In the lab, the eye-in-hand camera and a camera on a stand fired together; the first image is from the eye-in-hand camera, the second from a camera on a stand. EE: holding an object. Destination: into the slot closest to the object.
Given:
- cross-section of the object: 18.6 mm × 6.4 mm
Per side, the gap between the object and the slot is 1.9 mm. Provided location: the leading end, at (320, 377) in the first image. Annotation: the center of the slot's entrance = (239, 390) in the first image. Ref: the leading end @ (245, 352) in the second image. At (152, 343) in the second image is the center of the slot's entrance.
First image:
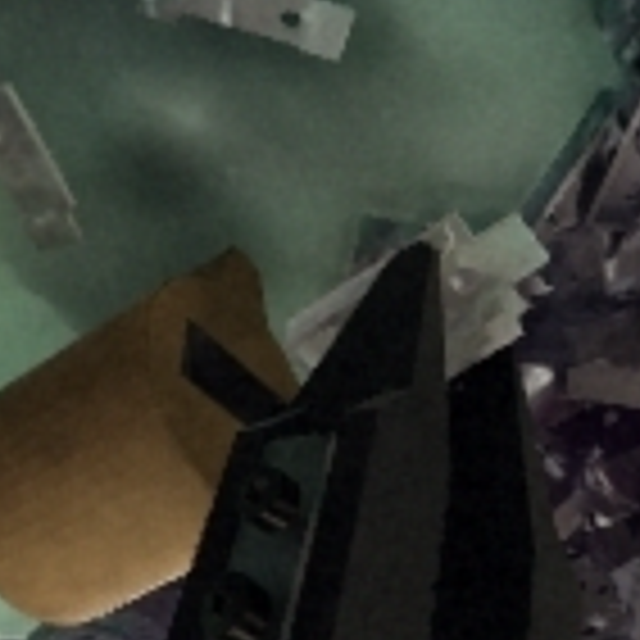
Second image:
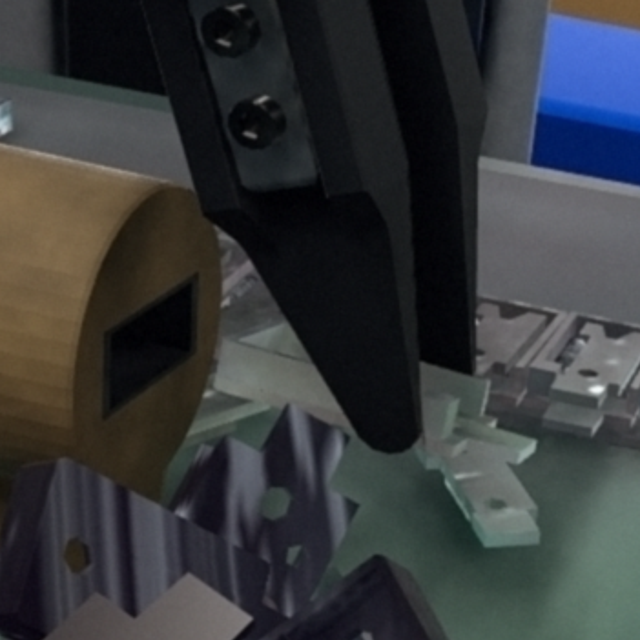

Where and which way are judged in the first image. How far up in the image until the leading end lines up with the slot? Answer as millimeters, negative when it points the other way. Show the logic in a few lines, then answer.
Leading end at (320, 377), slot at (239, 390)
Gap along the axis ≈ 13.6 mm
Pushed straight in, it lands at (250, 415)
Its miss has a component of 27.3 px down in the image
Scale that way ≈ 6.49 px/mm
Offset = 27.3 / 6.49 = 4.2 mm
=> 4.2
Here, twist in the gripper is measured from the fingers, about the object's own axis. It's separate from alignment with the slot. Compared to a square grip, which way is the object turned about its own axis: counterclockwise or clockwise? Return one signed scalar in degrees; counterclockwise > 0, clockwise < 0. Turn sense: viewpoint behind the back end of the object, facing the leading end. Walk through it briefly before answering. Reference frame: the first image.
Across its leading end, its midline runs from (282, 335) to (357, 418)
Square in the fingers, that would run from (281, 342) to (356, 410)
So it's rolled about 11° clockwise
=> -11
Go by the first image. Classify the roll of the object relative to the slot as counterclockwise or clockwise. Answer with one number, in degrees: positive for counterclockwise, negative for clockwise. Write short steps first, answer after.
Across its leading end, its midline runs from (282, 335) to (357, 418)
Matched to the slot, that would run from (281, 342) to (356, 410)
So it's rolled about 11° clockwise
=> -11
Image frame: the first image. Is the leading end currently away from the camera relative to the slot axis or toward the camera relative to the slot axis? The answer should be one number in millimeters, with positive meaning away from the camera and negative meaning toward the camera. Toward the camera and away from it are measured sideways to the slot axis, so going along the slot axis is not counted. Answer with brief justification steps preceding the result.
The first image: leading end at (320, 377), slot at (239, 390)
The second image: leading end at (245, 352), slot at (152, 343)
Let g be the gap along the axis, d the offset away from the first image's camera, and s the offset downward in the first image
s ≈ 4.2 mm
In the first image it looks 11.5 mm out along the axis: 0.86 g + 0.51 d - 0.01 s = 11.5
In the second image it looks -1.5 mm across the axis (down is positive): 0.96 d - 0.27 s = -1.5
Solving: g = 13.6 mm, d = -0.4 mm
=> -0.4
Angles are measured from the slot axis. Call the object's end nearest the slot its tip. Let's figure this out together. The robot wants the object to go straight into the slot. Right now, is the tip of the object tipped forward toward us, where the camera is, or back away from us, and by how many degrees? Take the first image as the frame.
Forward toward us, 3 degrees.
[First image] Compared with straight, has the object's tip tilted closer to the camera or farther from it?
Closer to the camera.
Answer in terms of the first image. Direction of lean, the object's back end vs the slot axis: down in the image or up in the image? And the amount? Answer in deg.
Up, 3°
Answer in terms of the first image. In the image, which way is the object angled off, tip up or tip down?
Tip down
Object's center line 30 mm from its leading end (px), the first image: (489, 273)
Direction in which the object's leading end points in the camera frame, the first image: [-0.79, 0.56, 0.27]
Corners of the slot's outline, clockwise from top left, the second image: (110, 334), (192, 280), (190, 352), (109, 410)
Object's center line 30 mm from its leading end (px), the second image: (472, 417)
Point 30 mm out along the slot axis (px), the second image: (376, 394)
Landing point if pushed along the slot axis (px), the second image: (142, 329)
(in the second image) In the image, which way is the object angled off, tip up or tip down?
Tip up
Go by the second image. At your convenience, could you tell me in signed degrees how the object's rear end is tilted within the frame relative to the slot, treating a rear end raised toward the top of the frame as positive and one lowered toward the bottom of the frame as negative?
-3°
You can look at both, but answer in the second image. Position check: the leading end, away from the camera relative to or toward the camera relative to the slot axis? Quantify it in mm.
Toward, 3.9 mm
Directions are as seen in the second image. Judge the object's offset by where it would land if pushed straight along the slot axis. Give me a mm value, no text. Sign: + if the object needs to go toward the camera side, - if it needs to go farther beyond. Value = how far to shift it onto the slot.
-3.9
